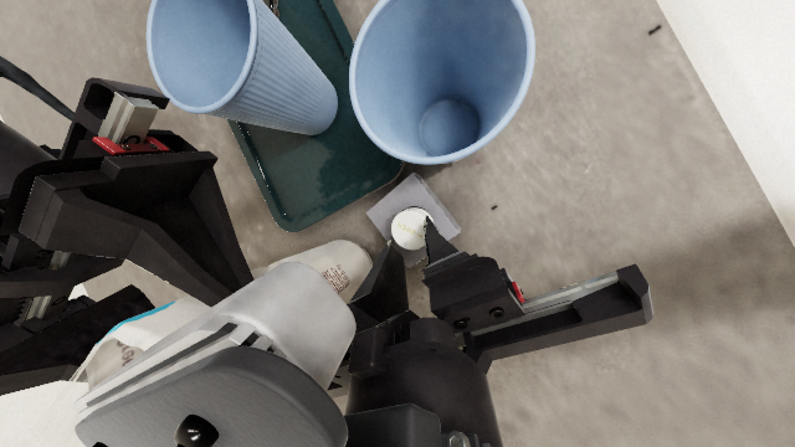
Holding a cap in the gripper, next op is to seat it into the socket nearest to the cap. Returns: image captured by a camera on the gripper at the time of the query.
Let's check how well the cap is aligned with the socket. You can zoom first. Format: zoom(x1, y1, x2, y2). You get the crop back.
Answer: zoom(360, 140, 490, 270)
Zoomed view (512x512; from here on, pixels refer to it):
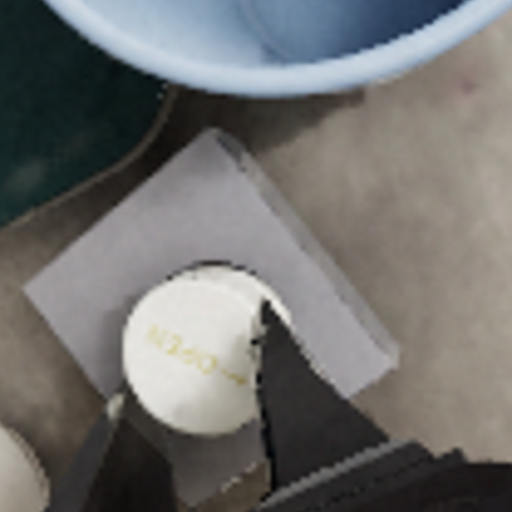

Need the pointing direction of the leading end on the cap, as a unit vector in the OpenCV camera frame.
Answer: [0.35, -0.20, 0.91]

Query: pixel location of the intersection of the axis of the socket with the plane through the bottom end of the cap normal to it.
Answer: (203, 343)

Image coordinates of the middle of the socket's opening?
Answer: (213, 336)

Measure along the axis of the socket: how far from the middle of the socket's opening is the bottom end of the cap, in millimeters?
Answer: Unclear when looking along the axis: about 0 to 18 mm. A side view would help.

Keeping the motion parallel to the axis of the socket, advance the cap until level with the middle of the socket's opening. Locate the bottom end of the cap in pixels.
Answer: (229, 335)

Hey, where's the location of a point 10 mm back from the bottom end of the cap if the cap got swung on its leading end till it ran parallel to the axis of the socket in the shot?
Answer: (208, 349)

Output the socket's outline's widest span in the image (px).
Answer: 152

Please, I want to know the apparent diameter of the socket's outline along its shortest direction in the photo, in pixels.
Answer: 146

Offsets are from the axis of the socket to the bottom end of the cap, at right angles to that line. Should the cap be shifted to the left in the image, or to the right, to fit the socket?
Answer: It should be shifted to the left.

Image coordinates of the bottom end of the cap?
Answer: (219, 341)
